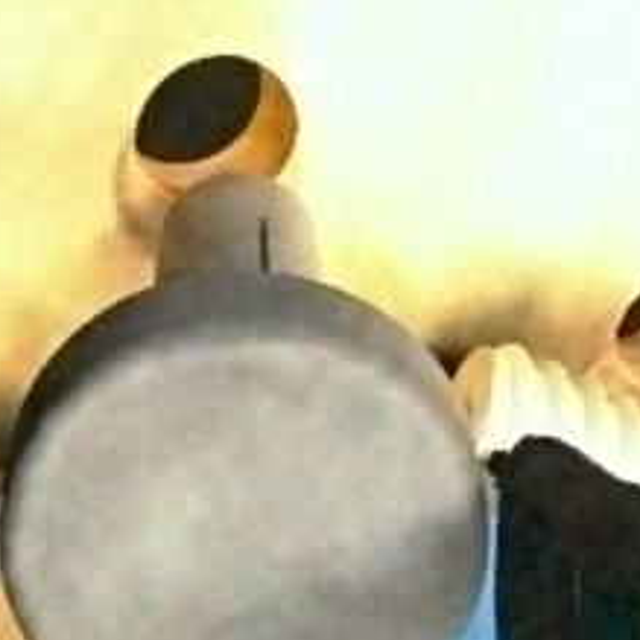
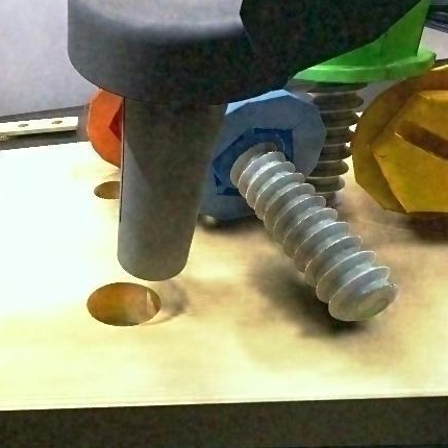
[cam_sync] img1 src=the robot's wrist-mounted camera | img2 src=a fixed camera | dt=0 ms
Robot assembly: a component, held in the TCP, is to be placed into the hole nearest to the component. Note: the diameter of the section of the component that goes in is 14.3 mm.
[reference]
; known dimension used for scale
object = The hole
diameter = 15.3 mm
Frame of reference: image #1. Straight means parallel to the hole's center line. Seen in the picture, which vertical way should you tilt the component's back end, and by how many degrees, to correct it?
Down, 3°
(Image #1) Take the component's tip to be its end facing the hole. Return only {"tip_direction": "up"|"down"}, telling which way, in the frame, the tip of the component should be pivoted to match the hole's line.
{"tip_direction": "up"}
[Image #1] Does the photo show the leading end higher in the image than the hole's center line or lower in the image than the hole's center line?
lower
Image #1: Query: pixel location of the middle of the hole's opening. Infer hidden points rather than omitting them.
(216, 134)
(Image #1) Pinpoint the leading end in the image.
(238, 244)
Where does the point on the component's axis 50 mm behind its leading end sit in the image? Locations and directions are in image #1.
(242, 520)
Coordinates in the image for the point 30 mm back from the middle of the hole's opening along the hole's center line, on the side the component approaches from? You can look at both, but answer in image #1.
(316, 272)
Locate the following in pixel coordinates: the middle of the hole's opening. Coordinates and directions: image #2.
(123, 302)
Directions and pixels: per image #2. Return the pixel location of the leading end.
(151, 256)
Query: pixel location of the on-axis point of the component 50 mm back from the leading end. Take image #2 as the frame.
(186, 10)
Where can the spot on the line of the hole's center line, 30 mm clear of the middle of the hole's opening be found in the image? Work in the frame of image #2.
(117, 172)
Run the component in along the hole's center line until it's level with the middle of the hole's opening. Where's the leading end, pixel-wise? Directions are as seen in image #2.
(151, 294)
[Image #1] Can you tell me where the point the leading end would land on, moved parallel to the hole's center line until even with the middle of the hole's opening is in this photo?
(209, 201)
